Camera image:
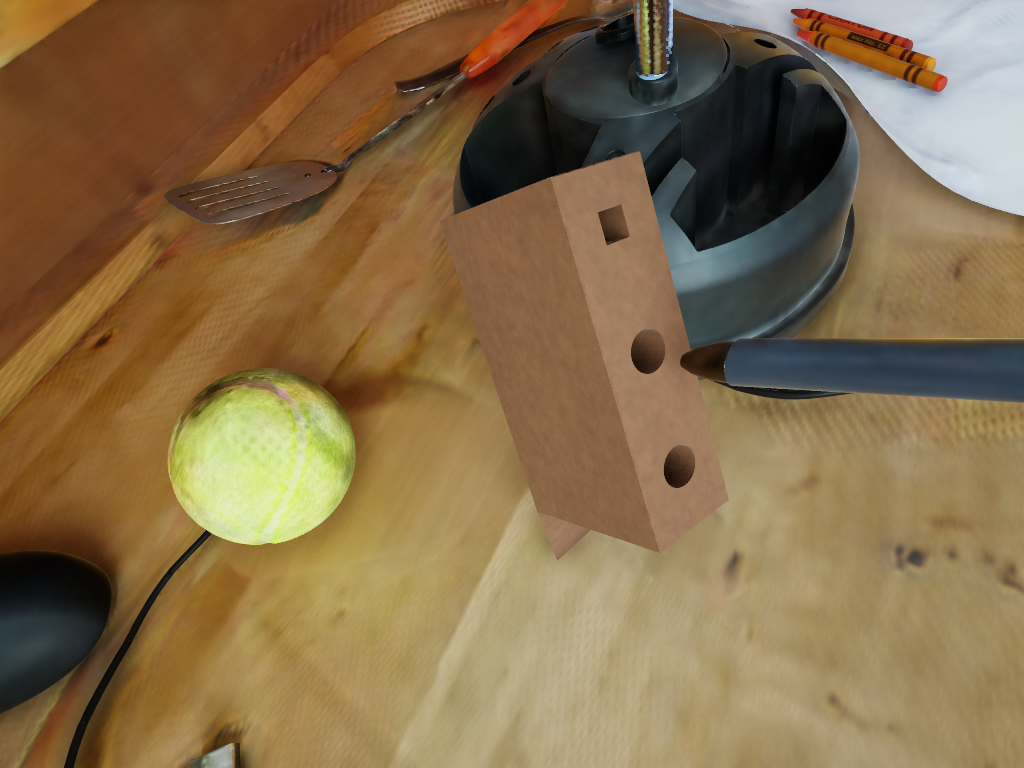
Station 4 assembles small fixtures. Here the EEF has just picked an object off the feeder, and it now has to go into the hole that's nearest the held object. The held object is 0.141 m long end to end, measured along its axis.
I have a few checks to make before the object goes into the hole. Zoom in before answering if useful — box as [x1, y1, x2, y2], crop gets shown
[620, 270, 890, 540]
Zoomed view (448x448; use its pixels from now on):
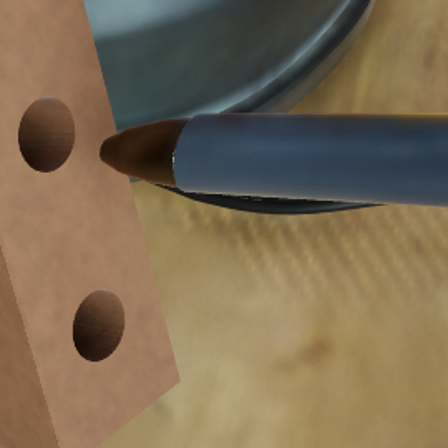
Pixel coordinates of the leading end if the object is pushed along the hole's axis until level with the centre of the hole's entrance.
x=54, y=150
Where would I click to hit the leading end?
x=104, y=151
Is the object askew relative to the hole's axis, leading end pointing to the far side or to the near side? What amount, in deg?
near side, 9°
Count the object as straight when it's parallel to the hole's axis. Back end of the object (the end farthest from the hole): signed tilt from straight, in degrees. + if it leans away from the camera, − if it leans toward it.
9°
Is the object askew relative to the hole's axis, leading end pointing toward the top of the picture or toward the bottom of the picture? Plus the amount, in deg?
up, 1°
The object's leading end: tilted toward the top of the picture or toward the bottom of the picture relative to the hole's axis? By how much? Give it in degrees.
up, 1°
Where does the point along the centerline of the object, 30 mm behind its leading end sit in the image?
x=346, y=158
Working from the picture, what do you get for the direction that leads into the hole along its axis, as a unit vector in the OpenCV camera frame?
[-0.55, -0.03, 0.83]
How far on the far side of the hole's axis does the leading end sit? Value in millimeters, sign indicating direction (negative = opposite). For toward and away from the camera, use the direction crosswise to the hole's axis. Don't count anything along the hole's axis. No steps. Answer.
1.3
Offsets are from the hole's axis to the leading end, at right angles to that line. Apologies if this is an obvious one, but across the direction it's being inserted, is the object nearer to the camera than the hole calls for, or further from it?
further
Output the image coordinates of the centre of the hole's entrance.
x=47, y=134
